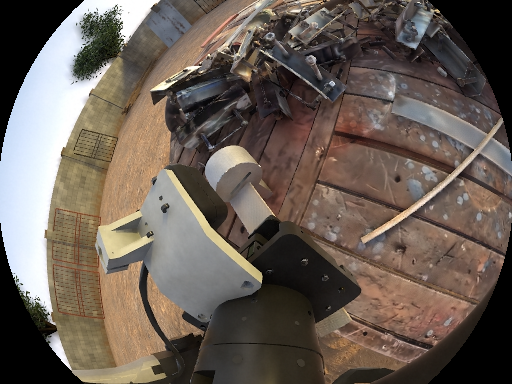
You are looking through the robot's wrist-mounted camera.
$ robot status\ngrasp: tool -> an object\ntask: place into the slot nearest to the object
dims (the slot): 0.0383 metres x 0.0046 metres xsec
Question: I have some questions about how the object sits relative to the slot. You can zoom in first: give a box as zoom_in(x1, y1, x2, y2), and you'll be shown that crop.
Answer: zoom_in(170, 140, 270, 240)
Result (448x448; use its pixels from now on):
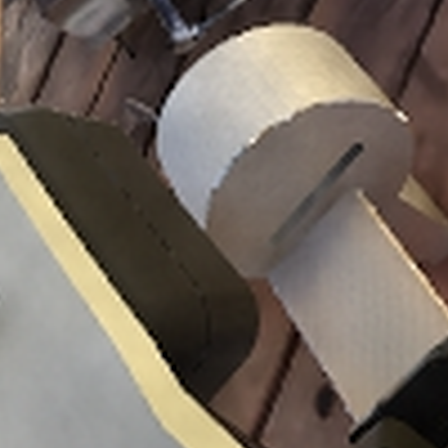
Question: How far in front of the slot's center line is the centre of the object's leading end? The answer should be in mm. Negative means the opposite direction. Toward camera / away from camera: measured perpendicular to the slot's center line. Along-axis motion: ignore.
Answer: -10.3
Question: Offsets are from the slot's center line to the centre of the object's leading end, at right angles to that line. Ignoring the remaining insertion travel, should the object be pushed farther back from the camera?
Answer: No.
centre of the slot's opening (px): (314, 196)
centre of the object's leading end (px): (310, 232)
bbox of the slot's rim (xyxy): [264, 141, 366, 248]
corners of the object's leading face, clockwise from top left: (351, 184), (357, 187), (272, 278), (265, 276)
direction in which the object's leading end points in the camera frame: [-0.51, -0.69, 0.51]
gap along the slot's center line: 1.8 mm
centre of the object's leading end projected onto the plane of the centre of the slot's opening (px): (307, 228)
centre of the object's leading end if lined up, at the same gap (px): (317, 201)
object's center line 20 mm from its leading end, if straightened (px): (345, 284)
